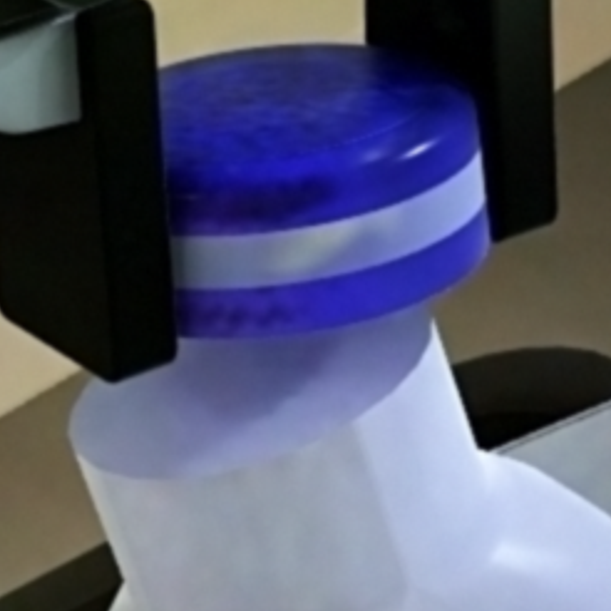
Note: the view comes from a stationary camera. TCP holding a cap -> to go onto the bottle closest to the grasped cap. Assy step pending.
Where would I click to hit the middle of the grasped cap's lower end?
(280, 264)
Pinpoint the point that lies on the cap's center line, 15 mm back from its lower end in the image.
(262, 114)
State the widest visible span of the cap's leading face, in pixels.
418 px
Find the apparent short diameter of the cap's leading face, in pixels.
146 px
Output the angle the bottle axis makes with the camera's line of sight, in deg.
64°
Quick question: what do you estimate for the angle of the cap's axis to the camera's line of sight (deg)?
70°
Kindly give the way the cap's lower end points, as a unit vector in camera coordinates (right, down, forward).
[0.13, 0.93, 0.36]
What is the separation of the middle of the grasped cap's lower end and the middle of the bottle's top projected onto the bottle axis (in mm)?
8.2 mm
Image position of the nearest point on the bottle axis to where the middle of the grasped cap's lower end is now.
(221, 300)
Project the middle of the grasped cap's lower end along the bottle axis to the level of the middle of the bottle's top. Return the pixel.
(306, 337)
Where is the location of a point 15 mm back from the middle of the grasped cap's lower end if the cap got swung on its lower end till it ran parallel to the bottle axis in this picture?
(231, 127)
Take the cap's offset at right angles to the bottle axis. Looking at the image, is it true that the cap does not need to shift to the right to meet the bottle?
Yes
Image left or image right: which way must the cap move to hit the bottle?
Image left
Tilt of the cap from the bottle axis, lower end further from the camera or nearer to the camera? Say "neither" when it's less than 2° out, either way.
Nearer
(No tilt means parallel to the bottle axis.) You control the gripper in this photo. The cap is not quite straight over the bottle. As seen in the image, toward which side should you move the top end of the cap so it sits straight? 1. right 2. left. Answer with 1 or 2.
2
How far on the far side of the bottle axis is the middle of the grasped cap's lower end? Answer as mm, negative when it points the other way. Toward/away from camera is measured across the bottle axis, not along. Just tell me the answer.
3.1
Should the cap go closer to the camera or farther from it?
Closer
